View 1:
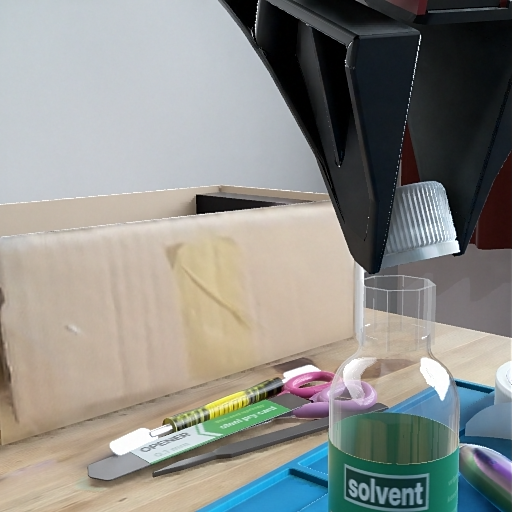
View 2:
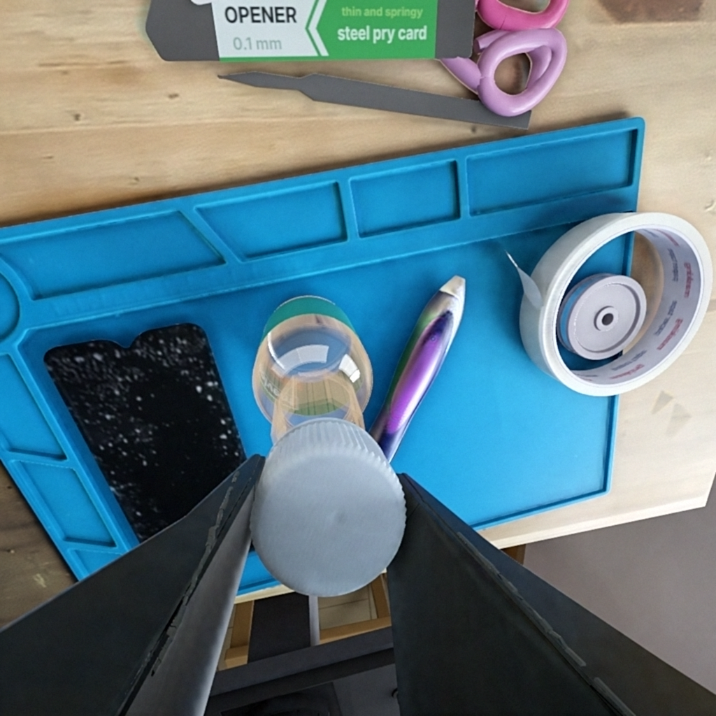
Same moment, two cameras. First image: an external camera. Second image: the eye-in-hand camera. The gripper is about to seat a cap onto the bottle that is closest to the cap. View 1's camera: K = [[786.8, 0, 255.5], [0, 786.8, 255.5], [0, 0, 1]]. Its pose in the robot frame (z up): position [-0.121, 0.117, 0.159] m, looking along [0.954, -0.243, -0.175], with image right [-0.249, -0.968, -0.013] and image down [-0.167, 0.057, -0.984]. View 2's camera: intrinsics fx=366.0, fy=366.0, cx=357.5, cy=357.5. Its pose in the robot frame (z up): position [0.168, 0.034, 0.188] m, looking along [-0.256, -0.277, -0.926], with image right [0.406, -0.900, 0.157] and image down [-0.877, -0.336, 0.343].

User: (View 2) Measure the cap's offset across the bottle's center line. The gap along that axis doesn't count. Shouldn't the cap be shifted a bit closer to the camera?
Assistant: Yes
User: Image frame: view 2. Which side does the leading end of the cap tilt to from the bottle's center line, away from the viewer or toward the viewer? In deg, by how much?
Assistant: 17.3° away
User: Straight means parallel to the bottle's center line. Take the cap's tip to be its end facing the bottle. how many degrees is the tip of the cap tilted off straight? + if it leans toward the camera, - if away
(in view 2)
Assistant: -17.3°
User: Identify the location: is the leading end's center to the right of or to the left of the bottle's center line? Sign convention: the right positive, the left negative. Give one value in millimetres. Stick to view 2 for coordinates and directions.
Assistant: 0.1
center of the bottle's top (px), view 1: [395, 282]
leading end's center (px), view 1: [411, 262]
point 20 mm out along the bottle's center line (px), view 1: [396, 223]
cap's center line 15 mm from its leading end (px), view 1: [401, 218]
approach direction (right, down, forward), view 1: [0.01, 0.98, 0.18]
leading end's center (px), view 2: [325, 478]
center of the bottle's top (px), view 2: [320, 441]
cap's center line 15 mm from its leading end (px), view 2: [328, 504]
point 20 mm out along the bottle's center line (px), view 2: [326, 491]
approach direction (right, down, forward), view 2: [-0.16, -0.34, 0.93]
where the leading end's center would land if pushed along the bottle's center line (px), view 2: [323, 460]
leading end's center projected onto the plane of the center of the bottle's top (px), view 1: [410, 285]
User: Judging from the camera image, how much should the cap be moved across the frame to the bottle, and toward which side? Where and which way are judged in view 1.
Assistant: 5.0 mm toward the left
